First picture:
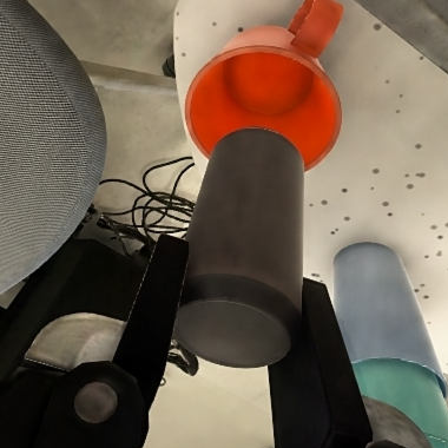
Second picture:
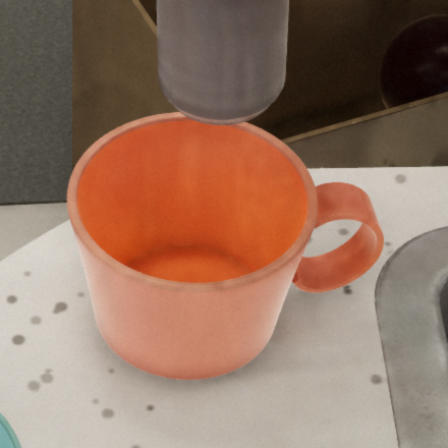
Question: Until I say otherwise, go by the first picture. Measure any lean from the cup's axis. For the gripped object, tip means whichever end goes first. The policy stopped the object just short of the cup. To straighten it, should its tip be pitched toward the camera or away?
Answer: Its tip should be pitched away from the camera.
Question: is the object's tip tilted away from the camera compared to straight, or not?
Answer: no
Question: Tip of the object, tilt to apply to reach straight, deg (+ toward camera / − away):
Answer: -3°
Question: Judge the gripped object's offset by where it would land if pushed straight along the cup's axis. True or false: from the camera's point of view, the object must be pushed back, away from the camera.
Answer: True
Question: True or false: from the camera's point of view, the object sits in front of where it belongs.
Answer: True
